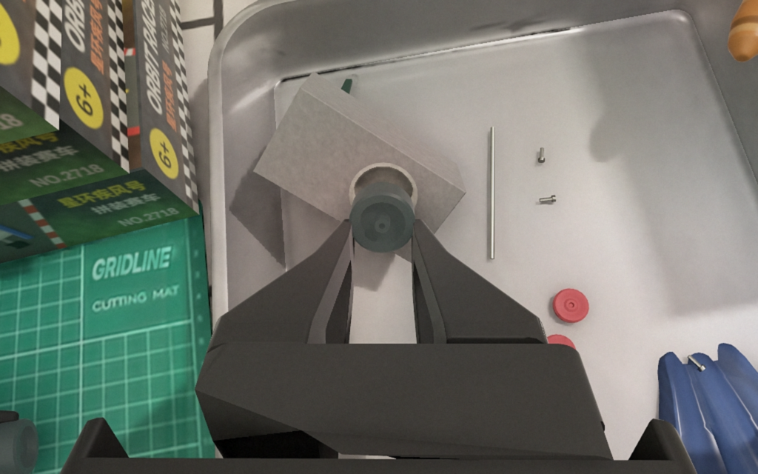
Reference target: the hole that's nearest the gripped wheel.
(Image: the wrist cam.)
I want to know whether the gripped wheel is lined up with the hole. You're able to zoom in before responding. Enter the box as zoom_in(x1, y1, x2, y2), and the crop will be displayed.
zoom_in(340, 140, 460, 260)
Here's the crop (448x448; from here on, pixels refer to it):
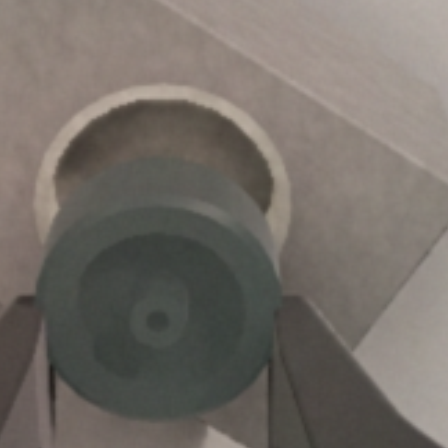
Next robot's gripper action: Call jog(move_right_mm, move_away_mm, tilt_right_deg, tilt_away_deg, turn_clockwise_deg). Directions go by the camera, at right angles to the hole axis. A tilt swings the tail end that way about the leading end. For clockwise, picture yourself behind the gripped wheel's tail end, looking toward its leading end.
jog(0.0, 0.0, 0, 2, 0)
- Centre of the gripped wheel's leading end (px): [160, 266]
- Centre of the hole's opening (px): [162, 207]
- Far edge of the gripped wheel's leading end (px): [155, 373]
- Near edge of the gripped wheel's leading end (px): [164, 153]
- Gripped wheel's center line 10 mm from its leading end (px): [158, 310]
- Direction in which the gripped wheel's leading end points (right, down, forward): [0.02, -0.42, 0.91]
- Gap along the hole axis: 14 mm
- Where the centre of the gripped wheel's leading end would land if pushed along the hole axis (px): [162, 207]
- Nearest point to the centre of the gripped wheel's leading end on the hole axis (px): [159, 266]
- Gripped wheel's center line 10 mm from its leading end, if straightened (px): [158, 313]
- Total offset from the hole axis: 0 mm
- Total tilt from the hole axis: 1.8 degrees
